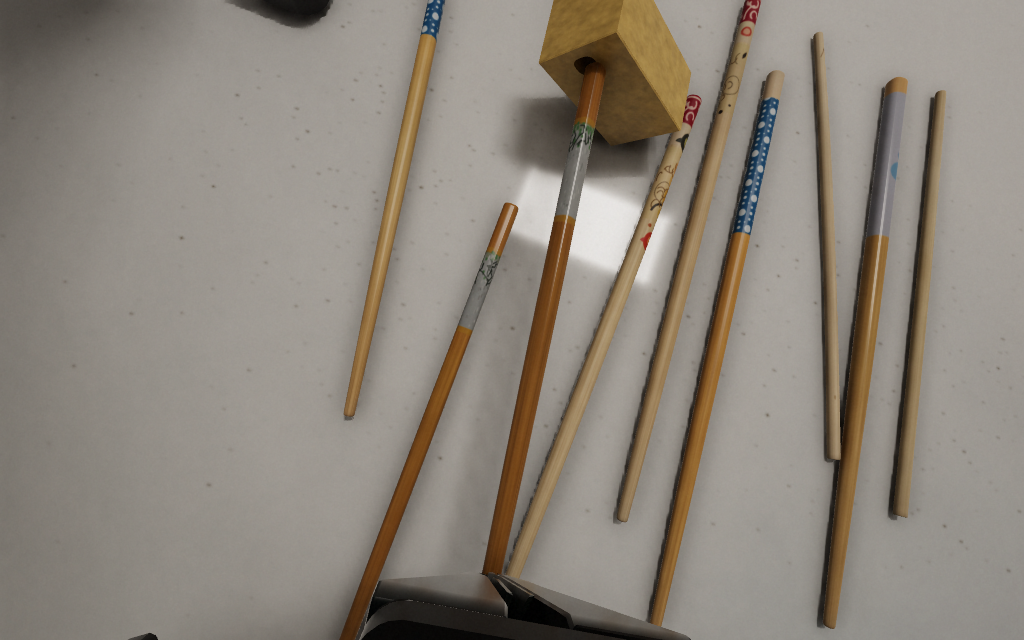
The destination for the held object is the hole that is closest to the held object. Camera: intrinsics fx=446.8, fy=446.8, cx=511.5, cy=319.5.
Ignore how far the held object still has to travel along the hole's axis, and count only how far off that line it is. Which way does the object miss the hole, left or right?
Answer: right

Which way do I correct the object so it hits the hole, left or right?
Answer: left
